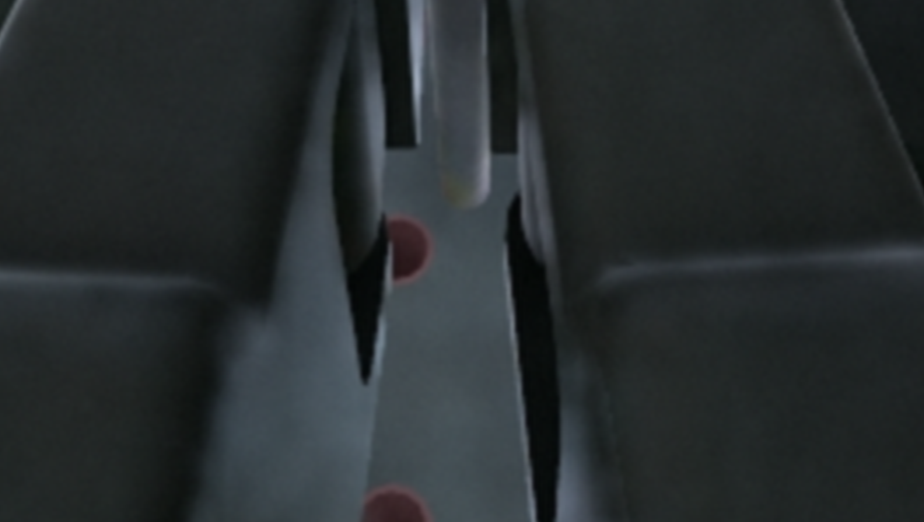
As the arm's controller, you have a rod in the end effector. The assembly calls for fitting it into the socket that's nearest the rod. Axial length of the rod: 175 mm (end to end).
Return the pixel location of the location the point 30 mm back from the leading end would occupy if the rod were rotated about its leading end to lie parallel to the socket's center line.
(459, 60)
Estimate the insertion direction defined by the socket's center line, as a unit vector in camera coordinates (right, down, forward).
[0.01, 0.54, 0.84]
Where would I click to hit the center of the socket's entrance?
(397, 249)
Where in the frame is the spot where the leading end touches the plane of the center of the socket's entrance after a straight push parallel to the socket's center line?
(467, 227)
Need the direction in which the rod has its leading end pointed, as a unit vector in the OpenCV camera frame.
[0.01, 0.56, 0.83]
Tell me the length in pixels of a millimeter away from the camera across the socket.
7.0
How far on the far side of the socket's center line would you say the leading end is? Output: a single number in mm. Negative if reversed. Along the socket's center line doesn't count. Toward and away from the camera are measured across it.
2.0
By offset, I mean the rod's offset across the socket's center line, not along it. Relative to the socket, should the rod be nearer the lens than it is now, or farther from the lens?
Nearer
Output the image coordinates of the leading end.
(465, 189)
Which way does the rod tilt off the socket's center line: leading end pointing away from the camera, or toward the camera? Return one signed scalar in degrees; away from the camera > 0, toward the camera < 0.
-1
